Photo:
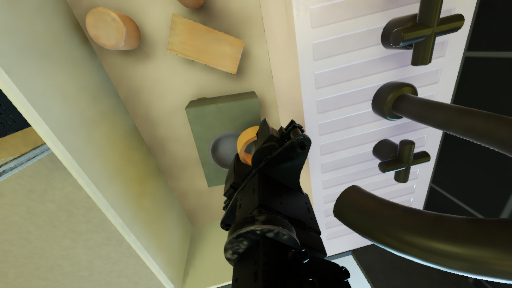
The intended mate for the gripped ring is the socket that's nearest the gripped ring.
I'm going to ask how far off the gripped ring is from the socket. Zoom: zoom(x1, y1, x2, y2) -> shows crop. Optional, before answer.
zoom(190, 80, 330, 220)
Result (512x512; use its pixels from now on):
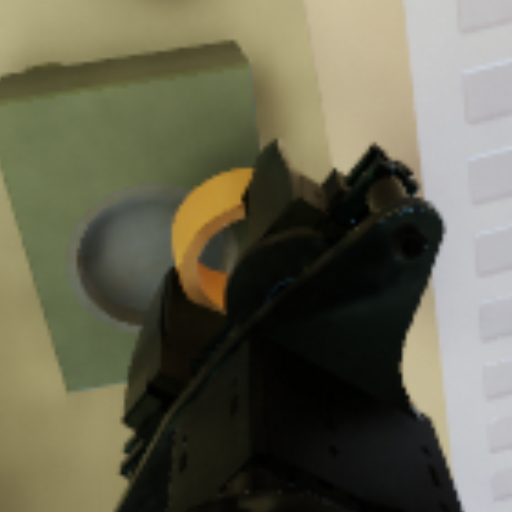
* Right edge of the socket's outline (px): [227, 250]

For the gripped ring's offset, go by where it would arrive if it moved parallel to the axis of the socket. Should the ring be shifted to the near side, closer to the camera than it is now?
No
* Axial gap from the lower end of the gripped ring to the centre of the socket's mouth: 10 mm
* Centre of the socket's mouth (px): [153, 263]
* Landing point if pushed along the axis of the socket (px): [238, 214]
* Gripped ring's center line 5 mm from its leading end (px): [247, 240]
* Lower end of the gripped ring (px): [243, 229]
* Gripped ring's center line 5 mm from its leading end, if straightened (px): [245, 237]
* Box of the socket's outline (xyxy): [77, 194, 228, 326]
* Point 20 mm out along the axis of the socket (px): [155, 298]

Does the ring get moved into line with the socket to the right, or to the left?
left

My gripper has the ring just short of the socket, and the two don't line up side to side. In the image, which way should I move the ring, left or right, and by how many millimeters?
Left, 27 mm
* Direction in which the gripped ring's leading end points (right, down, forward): [-0.22, -0.59, 0.77]

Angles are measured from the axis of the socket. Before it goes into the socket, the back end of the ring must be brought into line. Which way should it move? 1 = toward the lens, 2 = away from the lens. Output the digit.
1

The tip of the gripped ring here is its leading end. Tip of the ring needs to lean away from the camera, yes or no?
Yes
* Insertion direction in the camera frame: [-0.14, -0.44, 0.89]
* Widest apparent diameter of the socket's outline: 151 px
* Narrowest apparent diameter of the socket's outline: 132 px
